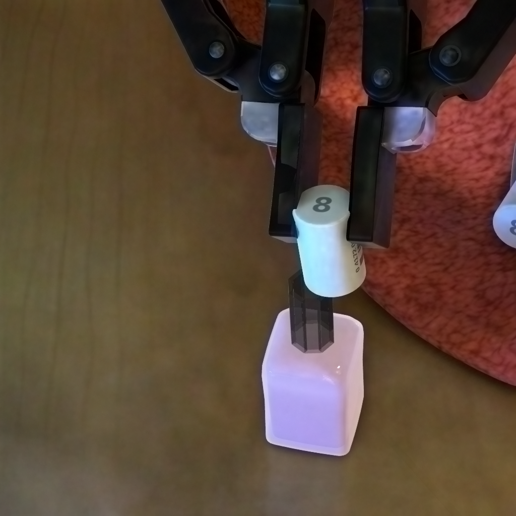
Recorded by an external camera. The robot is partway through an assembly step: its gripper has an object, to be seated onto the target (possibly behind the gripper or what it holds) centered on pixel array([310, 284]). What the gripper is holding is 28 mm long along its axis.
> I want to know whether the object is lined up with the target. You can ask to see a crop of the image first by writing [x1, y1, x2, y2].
[210, 170, 410, 370]
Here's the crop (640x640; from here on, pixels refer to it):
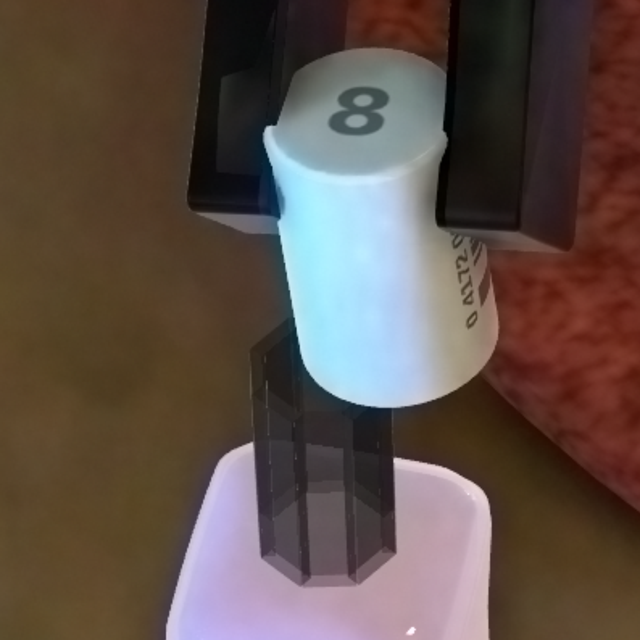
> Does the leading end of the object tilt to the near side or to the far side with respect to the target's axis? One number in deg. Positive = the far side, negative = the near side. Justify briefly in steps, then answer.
Leading end at [399, 337]
20 mm back along its center line: [371, 174]
If it were straight, that would be at [396, 184]
The difference has a component of 12.7 px to the far side
At about 8.51 px/mm, that's 12.7 / 8.51 = 1.5 mm
Its upper end leans asin(1.5 / 20) = 4° that way, so its leading end points to the near side
Answer: -4
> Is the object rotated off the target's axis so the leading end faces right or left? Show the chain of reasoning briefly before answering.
Leading end at [399, 337]
20 mm back along its center line: [371, 174]
If it were straight, that would be at [396, 184]
The difference has a component of 25.0 px left
At about 11.59 px/mm, that's 25.0 / 11.59 = 2.2 mm
Its upper end leans asin(2.2 / 20) = 6° that way, so its leading end points right
Answer: right
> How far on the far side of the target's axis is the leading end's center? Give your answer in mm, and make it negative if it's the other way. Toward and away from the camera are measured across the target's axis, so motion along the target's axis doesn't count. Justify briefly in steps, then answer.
Leading end at [399, 337], target at [320, 368]
Gap along the axis ≈ 6.5 mm
Pushed straight on, it lands at [400, 384]
Its miss has a component of 18.7 px to the near side
Scale that way ≈ 8.43 px/mm
Offset = 18.7 / 8.43 = 2.2 mm
Answer: -2.2
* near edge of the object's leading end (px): [401, 408]
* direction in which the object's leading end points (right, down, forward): [0.15, 0.71, 0.69]
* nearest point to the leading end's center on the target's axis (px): [319, 320]
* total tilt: 8°
